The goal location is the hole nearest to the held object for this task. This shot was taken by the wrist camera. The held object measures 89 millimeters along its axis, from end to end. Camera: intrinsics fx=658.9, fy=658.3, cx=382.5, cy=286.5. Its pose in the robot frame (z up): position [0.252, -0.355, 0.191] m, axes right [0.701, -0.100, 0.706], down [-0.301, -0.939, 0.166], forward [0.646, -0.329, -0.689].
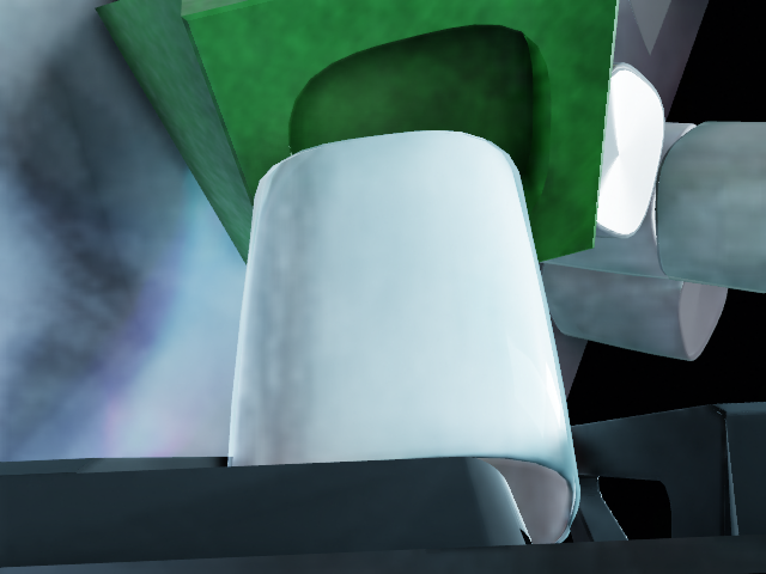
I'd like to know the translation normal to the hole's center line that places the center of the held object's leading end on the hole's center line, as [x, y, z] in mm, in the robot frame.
[6.3, 14.4, 12.5]

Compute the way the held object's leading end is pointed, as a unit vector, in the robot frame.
[0.62, 0.54, -0.57]

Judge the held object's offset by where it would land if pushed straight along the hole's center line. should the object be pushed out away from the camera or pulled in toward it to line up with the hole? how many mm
pulled in toward the camera, 11.1 mm

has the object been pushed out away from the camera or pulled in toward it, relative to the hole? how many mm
pushed out away from the camera, 11.1 mm

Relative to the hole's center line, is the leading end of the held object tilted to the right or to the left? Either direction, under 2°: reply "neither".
Right

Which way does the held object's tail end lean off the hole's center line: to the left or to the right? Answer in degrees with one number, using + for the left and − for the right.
12

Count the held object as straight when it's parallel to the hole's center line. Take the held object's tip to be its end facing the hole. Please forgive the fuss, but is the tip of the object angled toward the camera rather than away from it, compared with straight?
Yes

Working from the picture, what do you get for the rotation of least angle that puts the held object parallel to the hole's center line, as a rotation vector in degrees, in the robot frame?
[-9, 9, -1]
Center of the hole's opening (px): [426, 161]
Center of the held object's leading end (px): [393, 229]
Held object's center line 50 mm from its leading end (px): [400, 374]
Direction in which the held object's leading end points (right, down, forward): [-0.03, -0.79, 0.62]
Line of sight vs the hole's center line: 36°
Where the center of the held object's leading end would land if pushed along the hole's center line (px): [386, 210]
